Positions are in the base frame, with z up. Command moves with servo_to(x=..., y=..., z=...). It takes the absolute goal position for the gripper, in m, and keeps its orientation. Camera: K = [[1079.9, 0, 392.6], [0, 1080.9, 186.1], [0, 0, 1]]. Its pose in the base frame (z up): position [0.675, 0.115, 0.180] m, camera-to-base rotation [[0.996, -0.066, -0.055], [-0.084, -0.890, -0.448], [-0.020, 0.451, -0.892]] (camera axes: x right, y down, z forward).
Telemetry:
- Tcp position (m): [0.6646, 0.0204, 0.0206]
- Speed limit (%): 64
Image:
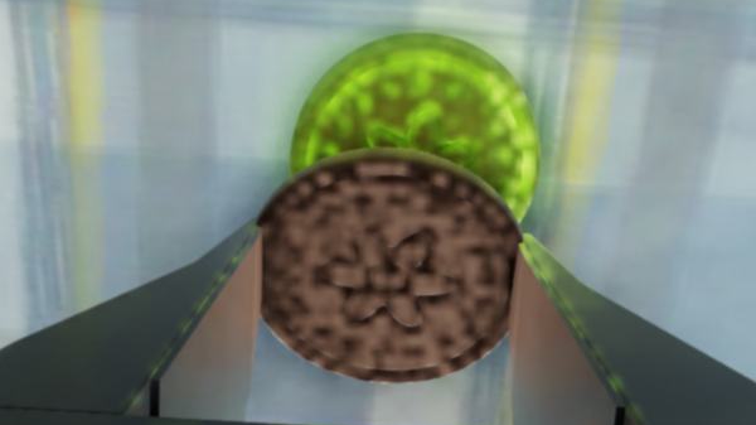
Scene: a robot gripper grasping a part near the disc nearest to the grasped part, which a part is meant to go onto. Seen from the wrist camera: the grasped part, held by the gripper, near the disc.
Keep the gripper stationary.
servo_to(x=0.6646, y=0.0204, z=0.0206)
